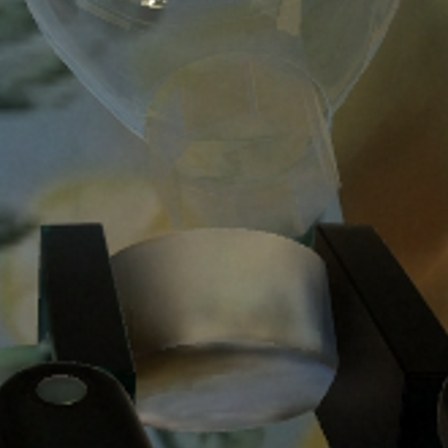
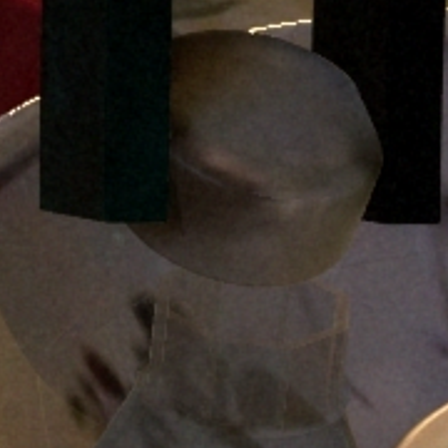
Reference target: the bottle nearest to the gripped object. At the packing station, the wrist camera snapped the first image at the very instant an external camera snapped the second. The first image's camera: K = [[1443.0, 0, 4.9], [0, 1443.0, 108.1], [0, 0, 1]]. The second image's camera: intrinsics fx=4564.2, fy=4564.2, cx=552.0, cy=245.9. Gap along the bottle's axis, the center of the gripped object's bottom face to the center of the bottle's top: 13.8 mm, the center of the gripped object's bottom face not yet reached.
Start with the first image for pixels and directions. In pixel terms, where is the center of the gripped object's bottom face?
(206, 279)

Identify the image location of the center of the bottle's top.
(245, 184)

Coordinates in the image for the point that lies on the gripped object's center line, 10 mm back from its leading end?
(213, 359)

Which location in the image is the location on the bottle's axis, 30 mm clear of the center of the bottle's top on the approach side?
(271, 373)

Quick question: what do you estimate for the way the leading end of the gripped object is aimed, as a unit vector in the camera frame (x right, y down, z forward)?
[-0.01, -0.85, 0.53]

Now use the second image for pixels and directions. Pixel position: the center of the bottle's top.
(252, 302)

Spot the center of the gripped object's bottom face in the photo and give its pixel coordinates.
(228, 203)

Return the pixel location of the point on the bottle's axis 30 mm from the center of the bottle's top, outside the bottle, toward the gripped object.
(282, 55)

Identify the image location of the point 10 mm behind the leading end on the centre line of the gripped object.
(251, 136)

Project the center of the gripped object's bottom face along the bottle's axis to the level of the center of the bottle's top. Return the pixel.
(214, 316)

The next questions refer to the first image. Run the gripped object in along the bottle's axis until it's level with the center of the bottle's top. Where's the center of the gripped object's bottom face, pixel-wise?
(198, 198)

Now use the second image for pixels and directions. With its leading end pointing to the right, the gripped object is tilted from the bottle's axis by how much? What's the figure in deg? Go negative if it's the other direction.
-10

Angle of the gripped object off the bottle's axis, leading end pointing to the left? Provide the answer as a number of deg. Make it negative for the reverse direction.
10

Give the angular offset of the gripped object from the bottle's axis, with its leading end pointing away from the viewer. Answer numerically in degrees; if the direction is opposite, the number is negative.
16

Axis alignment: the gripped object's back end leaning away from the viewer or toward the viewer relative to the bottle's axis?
Toward

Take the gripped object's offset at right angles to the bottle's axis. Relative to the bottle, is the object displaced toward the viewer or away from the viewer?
Toward the viewer

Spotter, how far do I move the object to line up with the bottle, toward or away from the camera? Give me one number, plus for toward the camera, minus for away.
-4.7 mm

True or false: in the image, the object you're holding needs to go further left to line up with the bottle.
False

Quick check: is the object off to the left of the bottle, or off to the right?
It's off to the left.

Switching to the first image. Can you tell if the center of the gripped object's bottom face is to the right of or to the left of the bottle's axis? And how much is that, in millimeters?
Left, 5.9 mm

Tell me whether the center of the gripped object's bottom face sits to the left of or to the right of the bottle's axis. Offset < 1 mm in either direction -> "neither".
Left
